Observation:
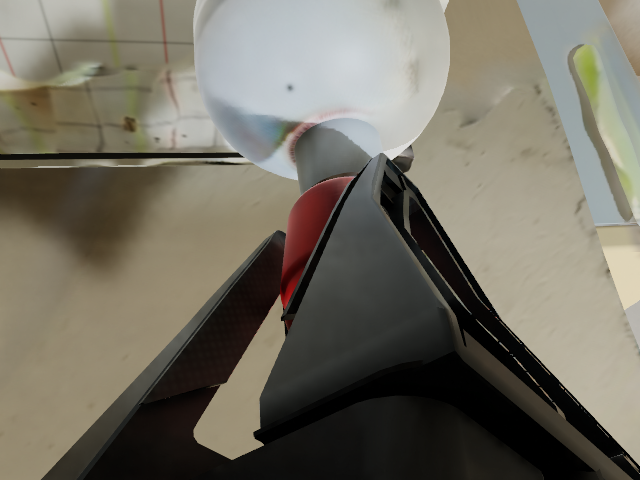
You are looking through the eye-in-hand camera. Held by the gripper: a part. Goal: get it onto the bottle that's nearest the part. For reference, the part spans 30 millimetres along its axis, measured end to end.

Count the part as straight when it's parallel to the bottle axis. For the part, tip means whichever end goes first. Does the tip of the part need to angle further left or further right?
Further left
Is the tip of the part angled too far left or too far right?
Too far right
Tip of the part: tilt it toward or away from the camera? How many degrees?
Toward, 20°
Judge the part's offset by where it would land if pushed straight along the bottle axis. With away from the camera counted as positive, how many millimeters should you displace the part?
7 mm
